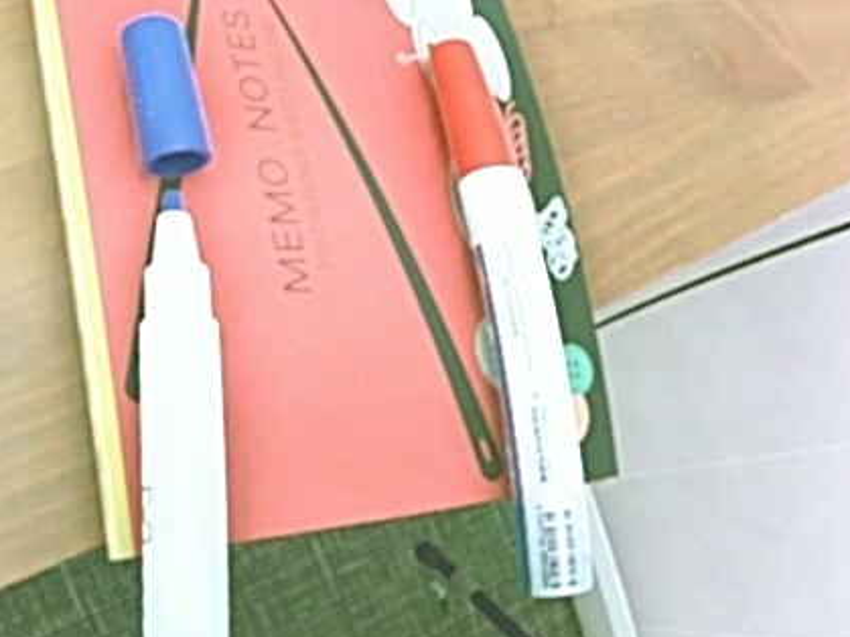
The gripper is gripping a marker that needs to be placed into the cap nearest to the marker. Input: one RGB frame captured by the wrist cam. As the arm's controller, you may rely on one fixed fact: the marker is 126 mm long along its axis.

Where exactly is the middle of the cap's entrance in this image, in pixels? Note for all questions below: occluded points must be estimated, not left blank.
x=177, y=163

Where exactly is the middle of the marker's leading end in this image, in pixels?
x=172, y=193

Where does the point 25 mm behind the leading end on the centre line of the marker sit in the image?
x=177, y=306

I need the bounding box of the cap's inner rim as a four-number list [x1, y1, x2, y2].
[148, 150, 206, 175]

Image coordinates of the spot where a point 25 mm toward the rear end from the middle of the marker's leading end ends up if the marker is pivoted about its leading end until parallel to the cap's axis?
x=192, y=309

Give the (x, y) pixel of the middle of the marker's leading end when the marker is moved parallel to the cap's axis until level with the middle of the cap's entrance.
x=166, y=161

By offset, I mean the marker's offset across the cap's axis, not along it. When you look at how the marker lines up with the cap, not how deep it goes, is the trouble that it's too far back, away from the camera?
No

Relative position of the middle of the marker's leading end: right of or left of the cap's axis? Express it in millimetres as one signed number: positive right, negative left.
-2.3

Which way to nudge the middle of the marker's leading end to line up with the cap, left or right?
right

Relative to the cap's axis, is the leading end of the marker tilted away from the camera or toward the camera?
away

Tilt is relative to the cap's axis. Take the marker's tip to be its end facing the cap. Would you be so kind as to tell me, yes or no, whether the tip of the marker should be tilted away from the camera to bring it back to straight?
No
